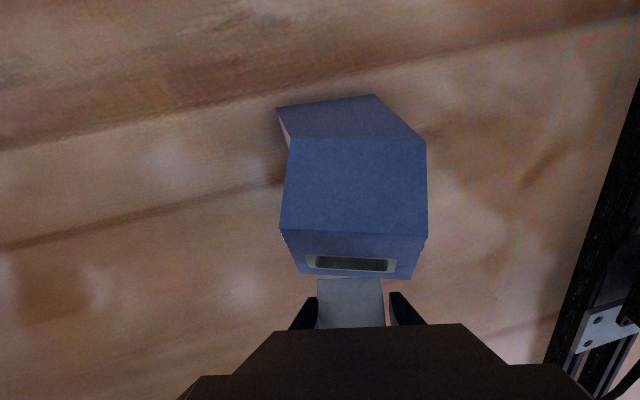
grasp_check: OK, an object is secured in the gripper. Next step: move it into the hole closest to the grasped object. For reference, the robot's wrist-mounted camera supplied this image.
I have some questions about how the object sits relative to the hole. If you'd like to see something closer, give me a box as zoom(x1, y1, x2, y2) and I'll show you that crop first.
zoom(290, 210, 430, 350)
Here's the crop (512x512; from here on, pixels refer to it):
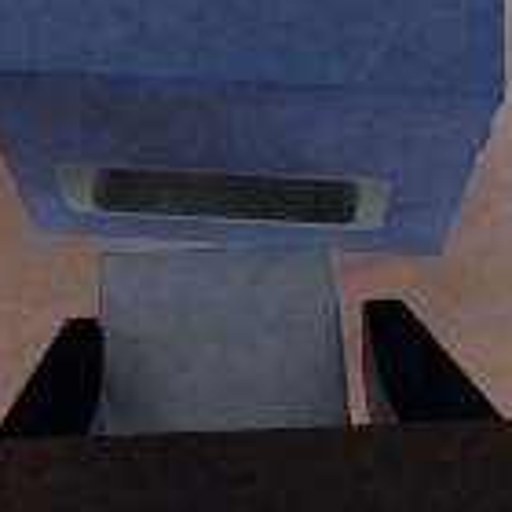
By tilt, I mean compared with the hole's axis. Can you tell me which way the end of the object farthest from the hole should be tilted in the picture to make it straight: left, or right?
Left
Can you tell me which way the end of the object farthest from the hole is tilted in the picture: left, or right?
Right
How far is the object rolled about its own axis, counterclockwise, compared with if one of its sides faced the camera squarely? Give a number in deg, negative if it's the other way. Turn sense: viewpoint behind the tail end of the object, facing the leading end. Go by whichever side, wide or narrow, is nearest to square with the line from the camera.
1
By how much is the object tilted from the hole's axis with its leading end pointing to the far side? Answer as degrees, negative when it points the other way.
-1
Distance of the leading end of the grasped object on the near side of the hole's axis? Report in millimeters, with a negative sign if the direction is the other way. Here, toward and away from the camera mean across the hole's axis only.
5.1
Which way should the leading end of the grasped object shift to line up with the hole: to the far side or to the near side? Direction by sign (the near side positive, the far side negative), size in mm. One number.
-5.1
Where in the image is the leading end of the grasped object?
[215, 255]
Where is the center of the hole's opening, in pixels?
[221, 196]
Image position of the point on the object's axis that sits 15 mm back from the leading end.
[224, 398]
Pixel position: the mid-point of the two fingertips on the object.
[219, 336]
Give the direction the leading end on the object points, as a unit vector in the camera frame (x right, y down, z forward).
[-0.03, -0.91, 0.41]
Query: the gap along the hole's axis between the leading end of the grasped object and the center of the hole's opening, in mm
8.1 mm
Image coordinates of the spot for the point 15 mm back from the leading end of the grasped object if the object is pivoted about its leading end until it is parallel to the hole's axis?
[207, 397]
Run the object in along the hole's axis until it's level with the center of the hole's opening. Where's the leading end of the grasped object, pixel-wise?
[219, 182]
